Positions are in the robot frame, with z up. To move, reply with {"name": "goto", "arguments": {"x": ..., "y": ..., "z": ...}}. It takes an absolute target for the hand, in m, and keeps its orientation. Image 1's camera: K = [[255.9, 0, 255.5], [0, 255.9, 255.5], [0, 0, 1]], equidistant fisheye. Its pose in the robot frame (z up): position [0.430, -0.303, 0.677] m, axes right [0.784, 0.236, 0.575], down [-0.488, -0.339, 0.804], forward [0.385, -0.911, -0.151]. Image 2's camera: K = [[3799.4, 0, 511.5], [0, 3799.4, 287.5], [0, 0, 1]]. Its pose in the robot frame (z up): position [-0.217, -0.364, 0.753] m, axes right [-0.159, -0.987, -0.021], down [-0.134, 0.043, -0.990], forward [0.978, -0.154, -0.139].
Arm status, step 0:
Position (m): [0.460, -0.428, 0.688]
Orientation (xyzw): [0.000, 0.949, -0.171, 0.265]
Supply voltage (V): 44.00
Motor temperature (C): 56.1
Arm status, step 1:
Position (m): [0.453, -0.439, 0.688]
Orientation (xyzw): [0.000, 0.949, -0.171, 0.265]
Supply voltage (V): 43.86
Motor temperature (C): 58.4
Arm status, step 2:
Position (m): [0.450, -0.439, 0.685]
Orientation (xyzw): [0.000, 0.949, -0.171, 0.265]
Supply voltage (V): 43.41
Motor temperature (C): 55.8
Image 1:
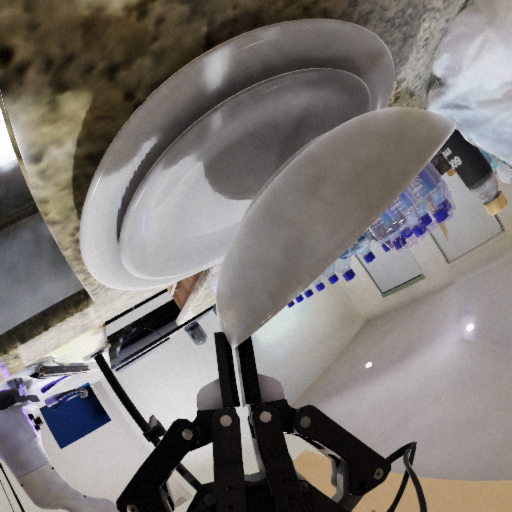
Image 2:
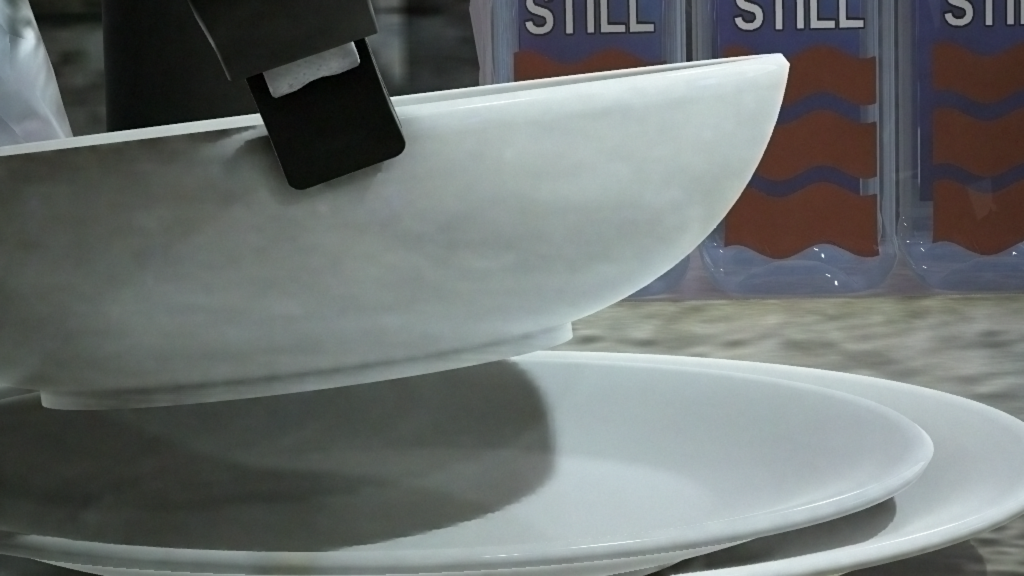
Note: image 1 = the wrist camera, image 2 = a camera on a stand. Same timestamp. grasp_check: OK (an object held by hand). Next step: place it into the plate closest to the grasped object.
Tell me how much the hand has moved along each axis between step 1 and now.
[-0.003, 0.000, -0.003]
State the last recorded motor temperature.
55.8 C
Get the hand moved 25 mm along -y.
{"name": "goto", "arguments": {"x": 0.450, "y": -0.464, "z": 0.685}}
